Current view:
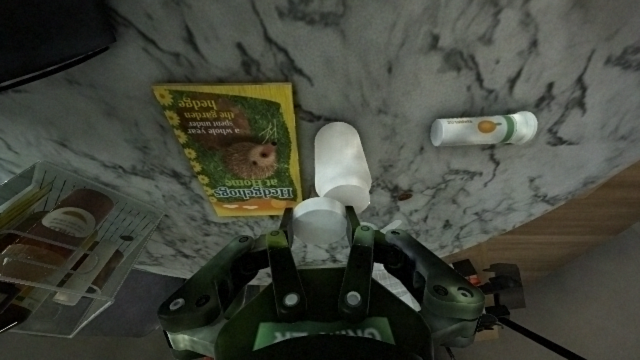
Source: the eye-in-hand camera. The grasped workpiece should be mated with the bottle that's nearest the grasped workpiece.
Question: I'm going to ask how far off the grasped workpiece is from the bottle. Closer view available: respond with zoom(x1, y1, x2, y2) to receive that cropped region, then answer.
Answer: zoom(250, 110, 400, 260)
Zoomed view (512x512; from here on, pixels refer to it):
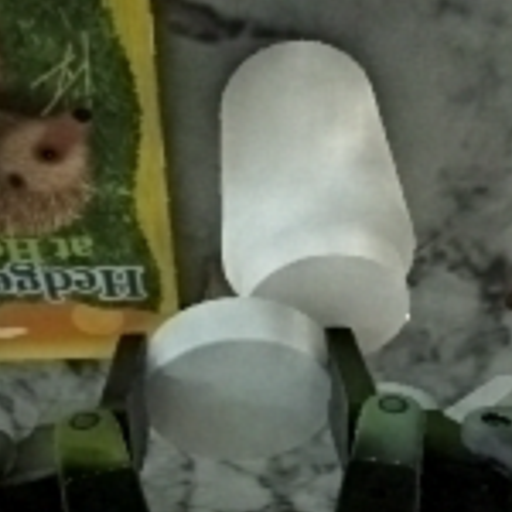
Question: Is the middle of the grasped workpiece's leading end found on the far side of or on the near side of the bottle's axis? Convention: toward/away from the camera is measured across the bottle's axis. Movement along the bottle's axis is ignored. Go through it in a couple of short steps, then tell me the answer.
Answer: Leading end at [238, 363], bottle at [326, 313]
Gap along the axis ≈ 5.0 mm
Pushed straight on, it lands at [237, 348]
Its miss has a component of 27.5 px to the far side
Scale that way ≈ 2.55 px/mm
Offset = 27.5 / 2.55 = 10.8 mm
So: Far side
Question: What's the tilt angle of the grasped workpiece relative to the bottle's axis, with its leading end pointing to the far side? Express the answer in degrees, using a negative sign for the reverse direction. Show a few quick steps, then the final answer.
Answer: Leading end at [238, 363]
10 mm back along its center line: [239, 395]
If it were straight, that would be at [239, 396]
The difference has a component of 1.5 px to the near side
At about 2.42 px/mm, that's 1.5 / 2.42 = 0.6 mm
Its rear end leans asin(0.6 / 10) = 3° that way, so its leading end points to the far side
So: 3
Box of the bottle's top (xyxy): [243, 253, 410, 364]
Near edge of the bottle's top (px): [325, 253]
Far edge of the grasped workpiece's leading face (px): [246, 420]
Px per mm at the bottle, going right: 4.1
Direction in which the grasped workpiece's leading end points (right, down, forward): [-0.03, -0.63, 0.77]
